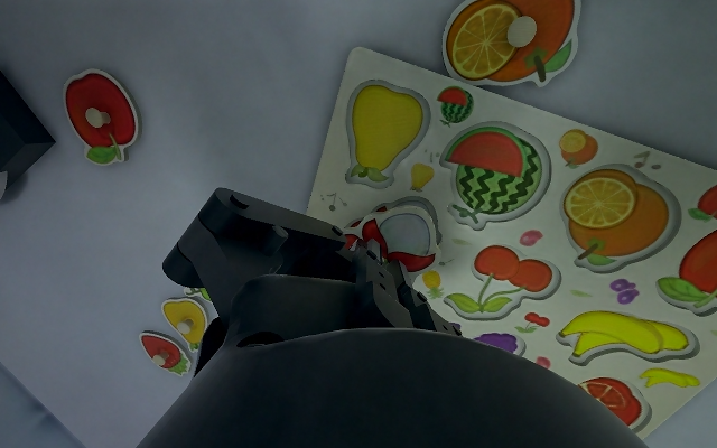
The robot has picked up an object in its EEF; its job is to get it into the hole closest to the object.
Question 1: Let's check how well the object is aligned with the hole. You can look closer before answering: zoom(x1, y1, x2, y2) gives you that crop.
zoom(310, 140, 510, 340)
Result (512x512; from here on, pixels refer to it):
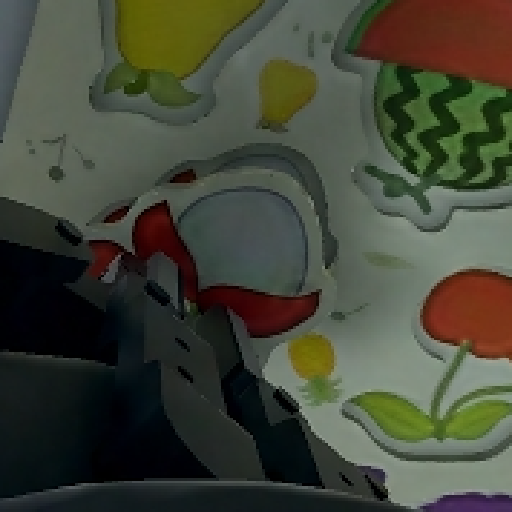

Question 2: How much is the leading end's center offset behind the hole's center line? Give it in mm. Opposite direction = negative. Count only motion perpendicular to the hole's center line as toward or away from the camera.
-2.7

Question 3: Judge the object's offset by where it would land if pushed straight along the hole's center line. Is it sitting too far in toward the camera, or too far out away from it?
Too far in toward the camera
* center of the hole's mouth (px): [206, 264]
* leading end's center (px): [188, 296]
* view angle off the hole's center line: 24 degrees
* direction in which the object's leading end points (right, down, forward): [0.24, -0.40, 0.88]
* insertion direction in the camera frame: [0.19, -0.34, 0.92]
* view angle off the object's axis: 32 degrees
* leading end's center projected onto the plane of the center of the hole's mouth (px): [198, 252]
